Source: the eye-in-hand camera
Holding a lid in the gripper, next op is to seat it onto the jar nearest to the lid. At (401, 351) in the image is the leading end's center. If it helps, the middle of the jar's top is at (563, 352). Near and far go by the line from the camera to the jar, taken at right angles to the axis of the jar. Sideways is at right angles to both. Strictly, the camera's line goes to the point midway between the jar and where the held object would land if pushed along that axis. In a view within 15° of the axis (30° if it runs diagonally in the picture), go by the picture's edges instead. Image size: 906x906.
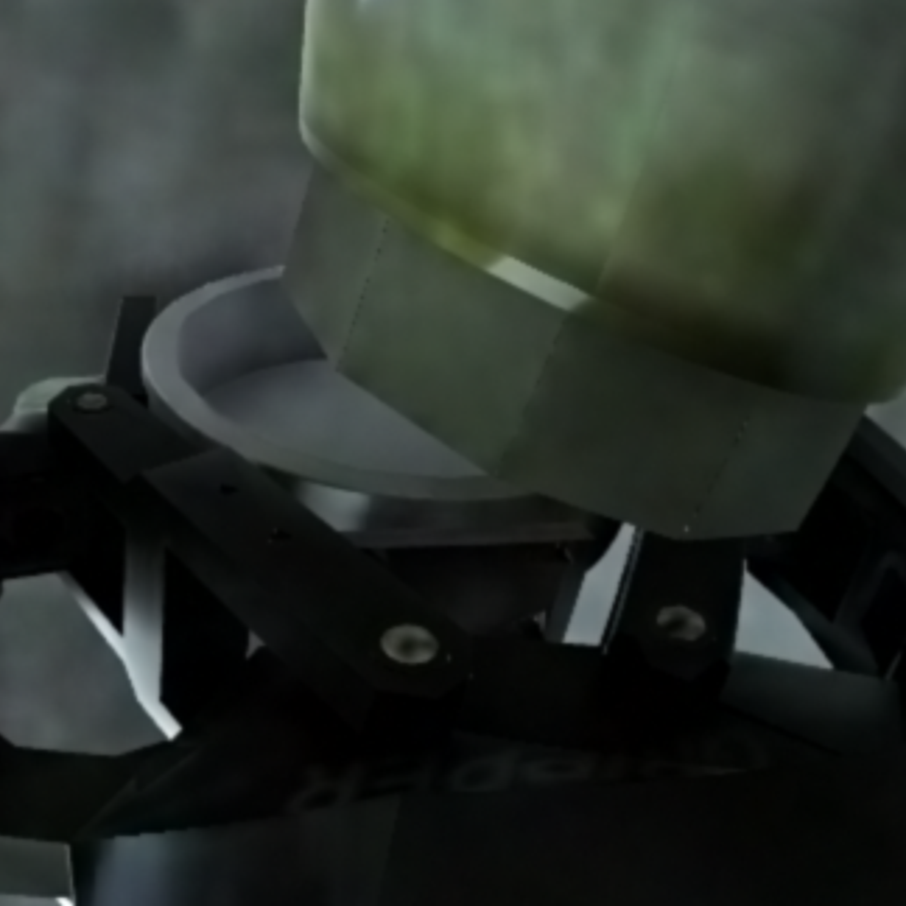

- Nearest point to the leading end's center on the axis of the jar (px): (504, 476)
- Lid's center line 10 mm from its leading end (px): (392, 412)
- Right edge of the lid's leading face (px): (655, 403)
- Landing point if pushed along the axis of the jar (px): (442, 241)
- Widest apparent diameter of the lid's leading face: 516 px
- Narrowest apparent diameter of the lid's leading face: 227 px
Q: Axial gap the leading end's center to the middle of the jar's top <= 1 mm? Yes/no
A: No
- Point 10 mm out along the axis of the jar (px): (529, 424)
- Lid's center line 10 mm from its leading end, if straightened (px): (378, 409)
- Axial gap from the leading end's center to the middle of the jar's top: 17.7 mm
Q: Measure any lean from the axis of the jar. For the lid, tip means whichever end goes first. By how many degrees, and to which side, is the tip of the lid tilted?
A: 12.4° to the left
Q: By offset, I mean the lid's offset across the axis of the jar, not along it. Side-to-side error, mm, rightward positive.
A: -19.4 mm
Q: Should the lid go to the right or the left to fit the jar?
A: It should go to the right.
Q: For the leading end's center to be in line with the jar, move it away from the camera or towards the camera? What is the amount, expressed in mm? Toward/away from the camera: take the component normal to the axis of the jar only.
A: 21.6 mm towards
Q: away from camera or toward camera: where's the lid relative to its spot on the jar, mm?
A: away from camera, 21.6 mm
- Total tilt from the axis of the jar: 12.5°
